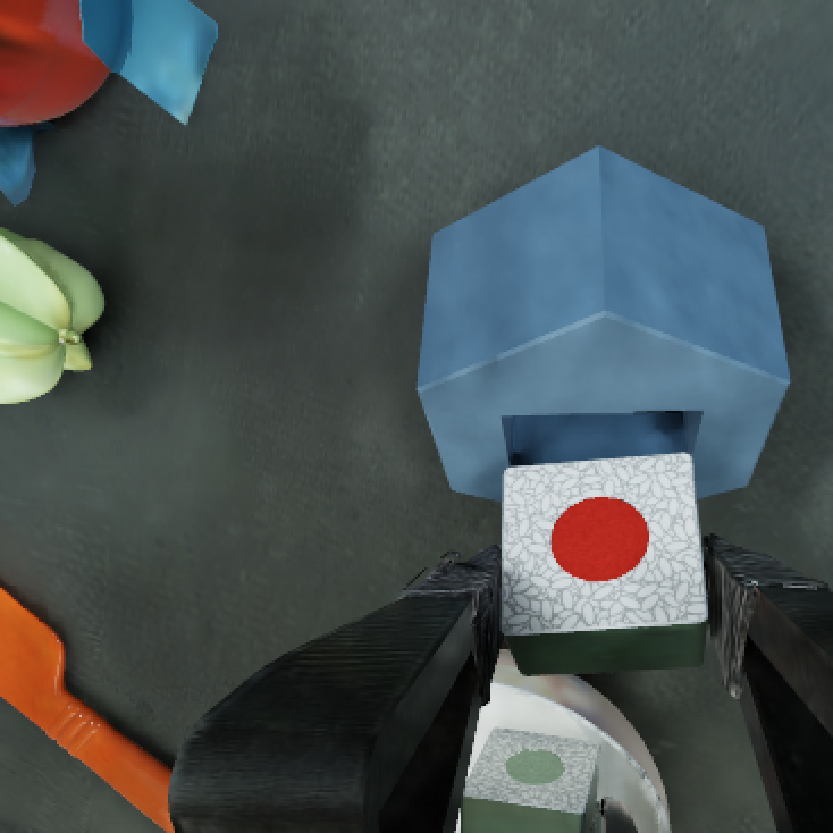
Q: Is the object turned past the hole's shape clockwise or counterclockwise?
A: counterclockwise
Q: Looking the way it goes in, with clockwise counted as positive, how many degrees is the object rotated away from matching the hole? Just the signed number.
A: -5
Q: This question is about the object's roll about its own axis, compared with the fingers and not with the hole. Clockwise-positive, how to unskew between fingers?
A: +6°
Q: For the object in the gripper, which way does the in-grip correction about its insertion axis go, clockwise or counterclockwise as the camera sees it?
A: clockwise
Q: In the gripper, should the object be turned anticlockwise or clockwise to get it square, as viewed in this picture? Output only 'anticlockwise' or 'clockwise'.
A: clockwise
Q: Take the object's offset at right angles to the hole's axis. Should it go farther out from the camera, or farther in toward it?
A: Farther in toward the camera, 5.2 mm.
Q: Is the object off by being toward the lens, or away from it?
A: Away from the lens, 5.2 mm.
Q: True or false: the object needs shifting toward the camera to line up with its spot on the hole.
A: True
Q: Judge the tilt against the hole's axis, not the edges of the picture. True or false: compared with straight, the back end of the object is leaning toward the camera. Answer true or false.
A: true
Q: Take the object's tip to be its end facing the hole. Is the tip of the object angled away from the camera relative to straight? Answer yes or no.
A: yes
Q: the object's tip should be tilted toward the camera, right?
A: yes
